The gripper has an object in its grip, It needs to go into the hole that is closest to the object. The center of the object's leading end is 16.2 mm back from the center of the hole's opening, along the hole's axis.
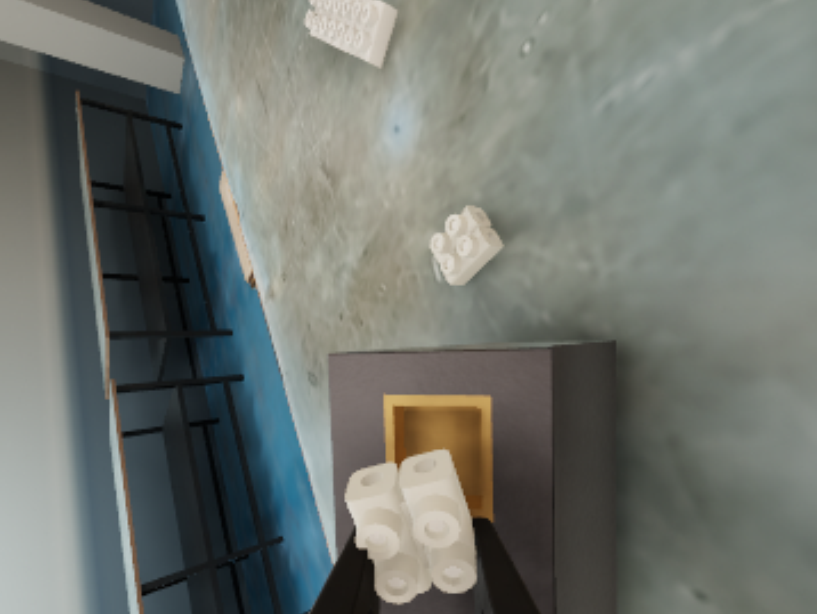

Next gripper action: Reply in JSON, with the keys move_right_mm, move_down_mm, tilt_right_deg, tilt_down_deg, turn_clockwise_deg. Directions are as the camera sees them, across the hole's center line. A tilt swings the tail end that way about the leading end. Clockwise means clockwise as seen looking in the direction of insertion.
{"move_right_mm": 0.3, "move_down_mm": -6.5, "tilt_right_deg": -15, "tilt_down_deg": -14, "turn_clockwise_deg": 14}

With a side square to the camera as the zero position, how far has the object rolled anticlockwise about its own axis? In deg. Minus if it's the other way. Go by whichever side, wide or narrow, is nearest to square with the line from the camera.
+18

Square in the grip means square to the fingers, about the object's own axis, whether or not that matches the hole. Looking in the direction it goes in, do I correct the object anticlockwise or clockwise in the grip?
clockwise

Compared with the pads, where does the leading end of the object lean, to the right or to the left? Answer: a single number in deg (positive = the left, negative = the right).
0

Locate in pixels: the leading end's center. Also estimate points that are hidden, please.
x=416, y=506

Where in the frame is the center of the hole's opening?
x=436, y=455

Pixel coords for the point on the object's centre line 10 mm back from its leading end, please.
x=416, y=541

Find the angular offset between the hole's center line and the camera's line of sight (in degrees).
21°

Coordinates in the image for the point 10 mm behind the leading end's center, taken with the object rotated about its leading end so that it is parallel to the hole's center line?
x=401, y=527

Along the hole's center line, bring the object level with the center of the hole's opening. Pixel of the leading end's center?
x=435, y=481
